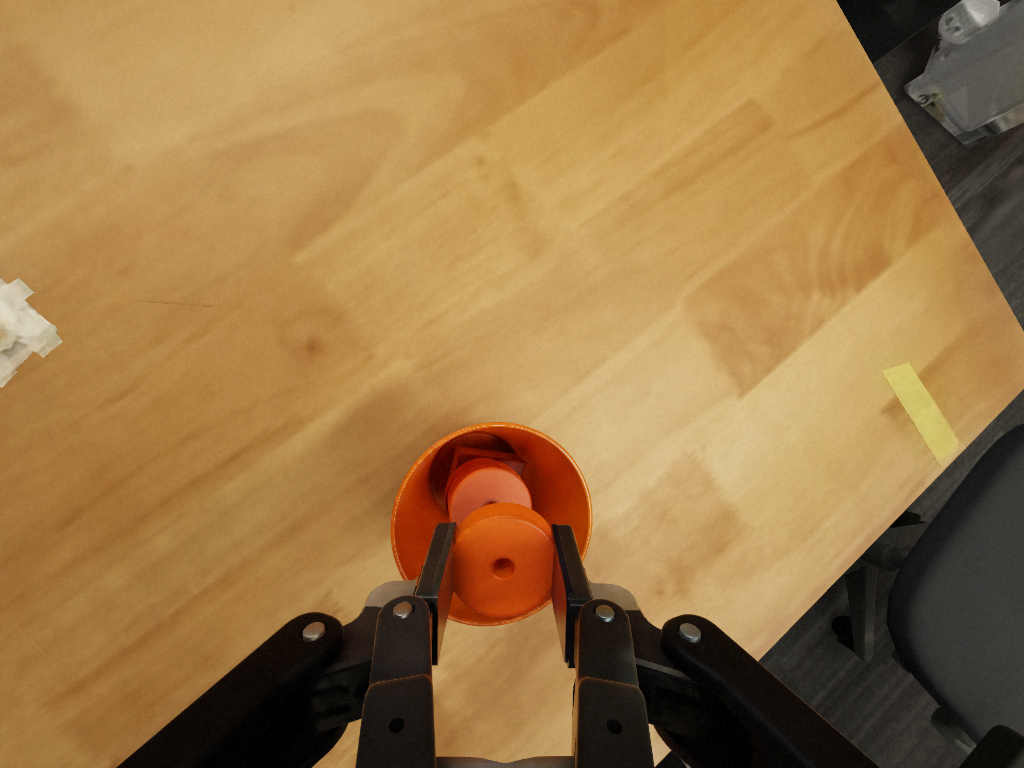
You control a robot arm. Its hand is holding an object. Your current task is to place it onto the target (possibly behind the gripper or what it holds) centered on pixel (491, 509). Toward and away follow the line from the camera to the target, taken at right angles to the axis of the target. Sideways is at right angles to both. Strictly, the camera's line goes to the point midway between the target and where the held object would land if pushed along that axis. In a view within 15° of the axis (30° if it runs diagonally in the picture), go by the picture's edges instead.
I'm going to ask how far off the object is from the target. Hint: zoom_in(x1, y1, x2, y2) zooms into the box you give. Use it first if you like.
zoom_in(380, 390, 610, 620)
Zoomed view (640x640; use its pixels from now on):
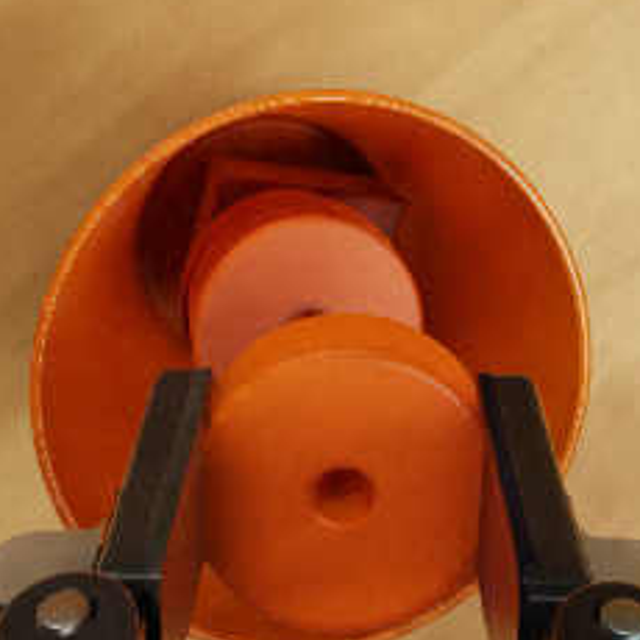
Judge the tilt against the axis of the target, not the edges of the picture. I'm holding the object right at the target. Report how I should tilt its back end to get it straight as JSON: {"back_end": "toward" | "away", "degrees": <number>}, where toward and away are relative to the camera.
{"back_end": "toward", "degrees": 5.9}
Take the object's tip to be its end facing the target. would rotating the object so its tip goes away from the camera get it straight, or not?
yes
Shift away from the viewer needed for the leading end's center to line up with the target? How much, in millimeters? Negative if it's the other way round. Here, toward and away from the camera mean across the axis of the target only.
-3.2
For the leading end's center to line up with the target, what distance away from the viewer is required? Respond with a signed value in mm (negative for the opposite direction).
-3.2
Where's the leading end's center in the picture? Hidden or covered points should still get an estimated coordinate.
(344, 447)
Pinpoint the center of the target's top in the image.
(310, 333)
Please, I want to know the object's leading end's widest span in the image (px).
293 px
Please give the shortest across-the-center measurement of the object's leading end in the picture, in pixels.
266 px
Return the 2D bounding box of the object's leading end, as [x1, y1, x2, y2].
[198, 310, 490, 578]
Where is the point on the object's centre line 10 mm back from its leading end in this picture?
(344, 497)
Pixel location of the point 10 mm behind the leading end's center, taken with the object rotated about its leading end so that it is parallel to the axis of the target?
(358, 481)
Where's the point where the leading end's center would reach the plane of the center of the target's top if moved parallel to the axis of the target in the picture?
(308, 357)
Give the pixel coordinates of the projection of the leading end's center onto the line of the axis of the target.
(348, 417)
